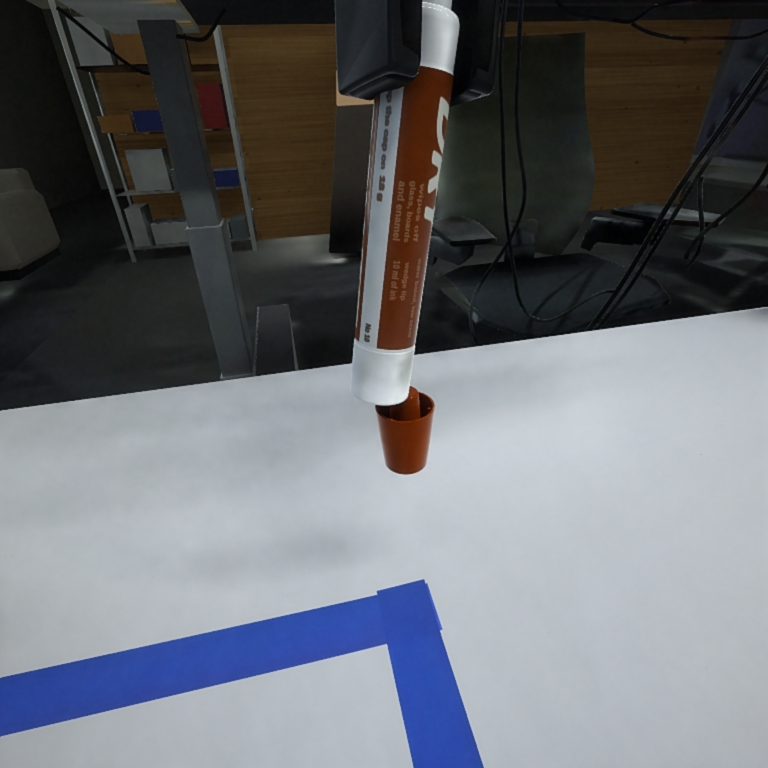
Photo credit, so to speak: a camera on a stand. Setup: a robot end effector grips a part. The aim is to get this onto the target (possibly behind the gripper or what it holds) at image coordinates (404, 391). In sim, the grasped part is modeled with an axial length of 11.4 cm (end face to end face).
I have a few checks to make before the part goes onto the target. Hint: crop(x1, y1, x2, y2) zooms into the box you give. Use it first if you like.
crop(310, 290, 480, 460)
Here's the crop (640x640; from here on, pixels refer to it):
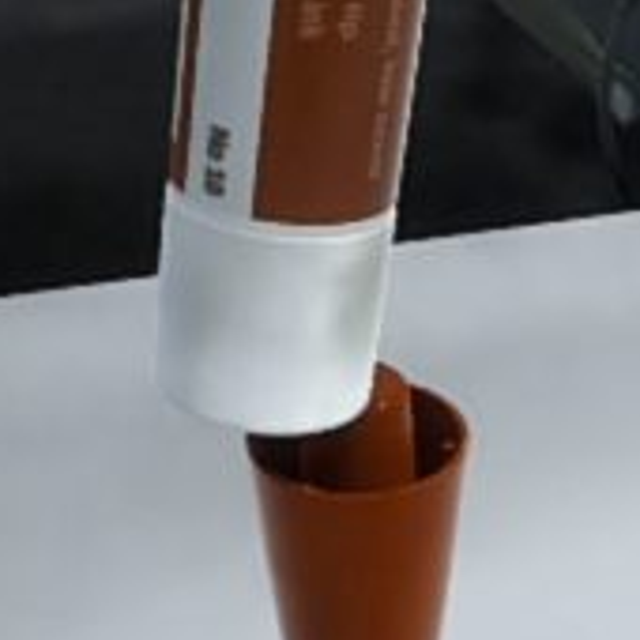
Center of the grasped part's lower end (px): (260, 383)
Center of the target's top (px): (356, 381)
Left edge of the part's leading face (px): (151, 373)
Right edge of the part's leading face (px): (369, 393)
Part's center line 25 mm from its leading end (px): (294, 85)
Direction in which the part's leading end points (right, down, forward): [-0.10, 0.89, 0.43]
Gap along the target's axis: 2.6 mm
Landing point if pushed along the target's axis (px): (262, 410)
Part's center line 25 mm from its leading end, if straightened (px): (245, 93)
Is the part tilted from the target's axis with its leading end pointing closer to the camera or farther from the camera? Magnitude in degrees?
Closer, 4°
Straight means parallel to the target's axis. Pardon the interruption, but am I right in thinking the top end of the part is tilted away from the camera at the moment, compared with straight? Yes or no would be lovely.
Yes
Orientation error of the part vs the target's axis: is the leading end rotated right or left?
Left
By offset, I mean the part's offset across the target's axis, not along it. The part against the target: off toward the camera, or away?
toward the camera
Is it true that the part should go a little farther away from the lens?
Yes
